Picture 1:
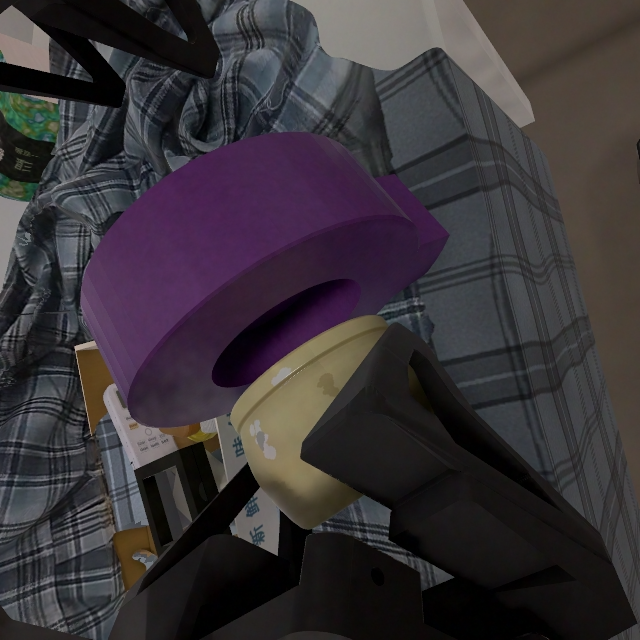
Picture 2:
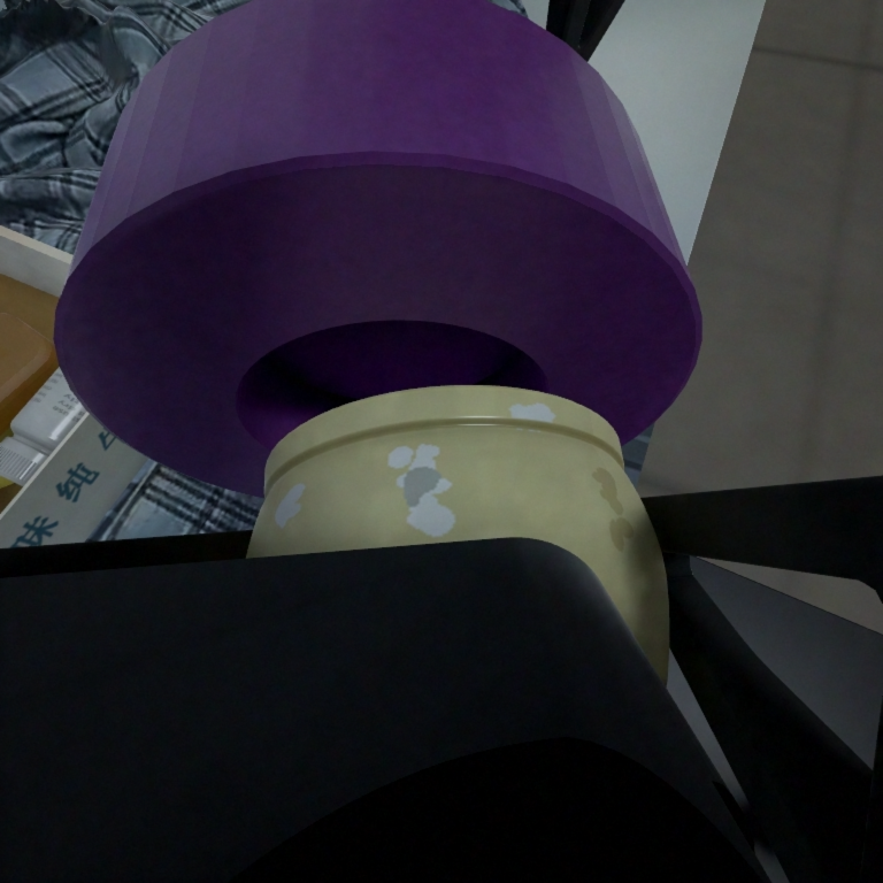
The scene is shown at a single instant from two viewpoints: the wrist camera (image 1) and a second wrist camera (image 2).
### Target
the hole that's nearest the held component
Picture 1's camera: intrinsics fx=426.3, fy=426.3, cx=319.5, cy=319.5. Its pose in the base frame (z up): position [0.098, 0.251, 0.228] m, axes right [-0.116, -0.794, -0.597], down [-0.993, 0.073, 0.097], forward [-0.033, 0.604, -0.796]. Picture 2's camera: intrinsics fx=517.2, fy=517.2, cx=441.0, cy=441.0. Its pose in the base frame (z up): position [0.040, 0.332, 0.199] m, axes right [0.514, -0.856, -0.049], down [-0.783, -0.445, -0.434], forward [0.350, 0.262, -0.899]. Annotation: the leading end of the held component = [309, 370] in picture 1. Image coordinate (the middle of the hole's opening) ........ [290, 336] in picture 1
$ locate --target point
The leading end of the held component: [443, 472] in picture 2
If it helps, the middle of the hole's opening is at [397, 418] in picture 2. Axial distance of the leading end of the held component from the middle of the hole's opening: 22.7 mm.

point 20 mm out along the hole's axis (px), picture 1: [314, 372]
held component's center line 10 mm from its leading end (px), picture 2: [447, 518]
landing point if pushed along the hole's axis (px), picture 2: [436, 381]
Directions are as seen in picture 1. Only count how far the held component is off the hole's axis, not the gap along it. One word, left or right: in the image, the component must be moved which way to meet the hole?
right
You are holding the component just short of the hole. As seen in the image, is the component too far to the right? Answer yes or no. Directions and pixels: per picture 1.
No
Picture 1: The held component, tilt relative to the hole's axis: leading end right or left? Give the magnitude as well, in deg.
0°
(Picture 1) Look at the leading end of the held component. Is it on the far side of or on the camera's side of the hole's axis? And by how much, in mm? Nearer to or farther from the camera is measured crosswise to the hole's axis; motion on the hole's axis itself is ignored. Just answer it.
camera's side, 19.7 mm
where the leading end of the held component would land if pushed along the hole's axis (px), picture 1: [279, 325]
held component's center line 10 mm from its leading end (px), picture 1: [323, 391]
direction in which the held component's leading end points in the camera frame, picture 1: [-0.55, -0.77, 0.32]
